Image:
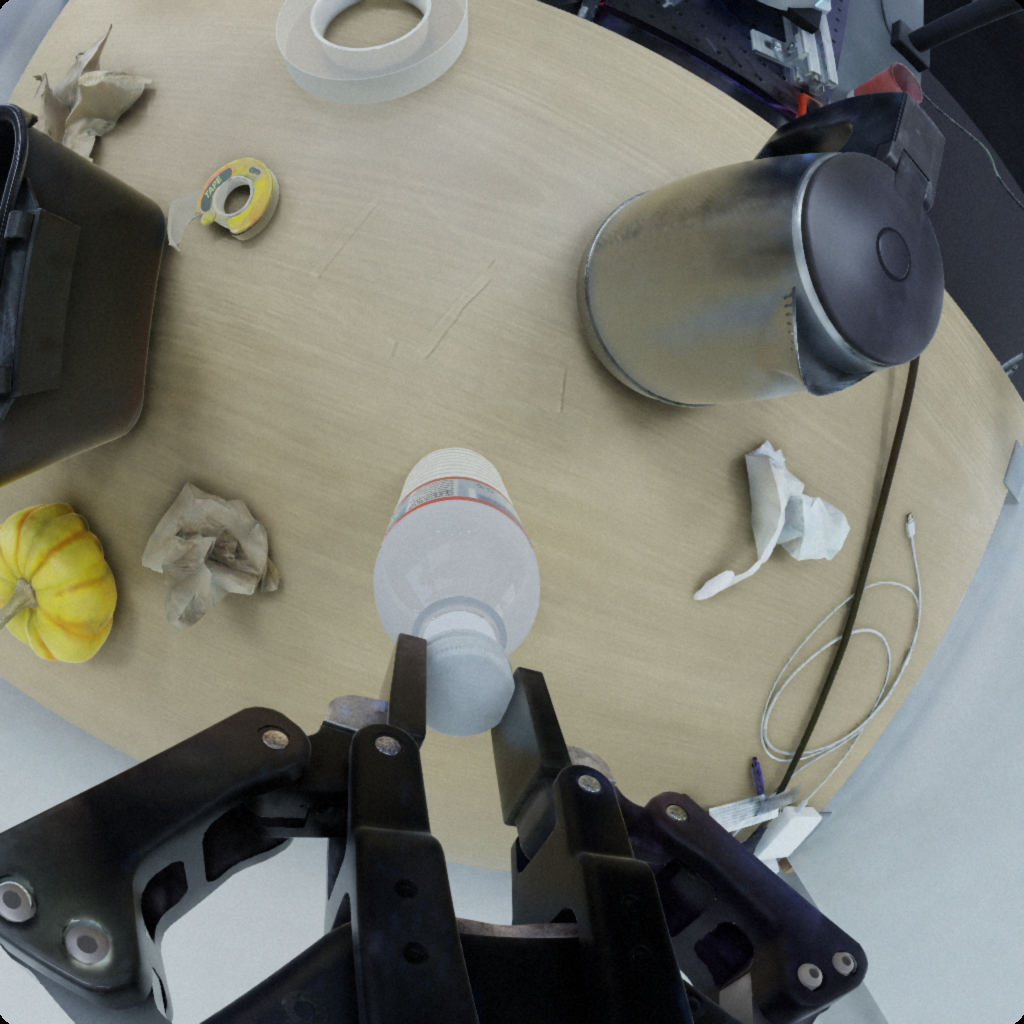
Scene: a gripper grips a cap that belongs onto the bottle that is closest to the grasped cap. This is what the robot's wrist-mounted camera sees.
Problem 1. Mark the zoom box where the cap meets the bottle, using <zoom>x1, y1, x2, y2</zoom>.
<zoom>390, 600, 540, 750</zoom>
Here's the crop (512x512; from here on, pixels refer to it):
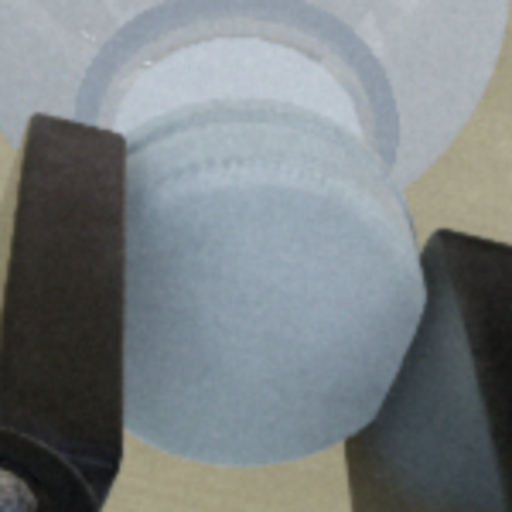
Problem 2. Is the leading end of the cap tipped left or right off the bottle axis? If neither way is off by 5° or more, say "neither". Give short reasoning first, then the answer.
Leading end at (238, 254)
10 mm back along its center line: (246, 320)
If it were straight, that would be at (242, 330)
The difference has a component of 5.1 px right
At about 13.46 px/mm, that's 5.1 / 13.46 = 0.4 mm
Its tail end leans asin(0.4 / 10) = 2° that way, so its leading end points left
So: neither
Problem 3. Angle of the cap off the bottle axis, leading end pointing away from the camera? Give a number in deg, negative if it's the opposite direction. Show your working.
If it were straight, the cap would be seen about 35° from end-on
It's seen about 30° from end-on
Its tail end leans 35 - 30 = 5° toward the camera, so its leading end points away from the camera
So: 5
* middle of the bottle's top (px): (238, 205)
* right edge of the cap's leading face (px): (413, 243)
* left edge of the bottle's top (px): (105, 209)
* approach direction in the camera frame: [-0.12, -0.28, 0.95]
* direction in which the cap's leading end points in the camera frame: [-0.16, -0.19, 0.97]
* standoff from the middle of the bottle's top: 7.5 mm
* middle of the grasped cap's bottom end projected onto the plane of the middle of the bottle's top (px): (235, 203)
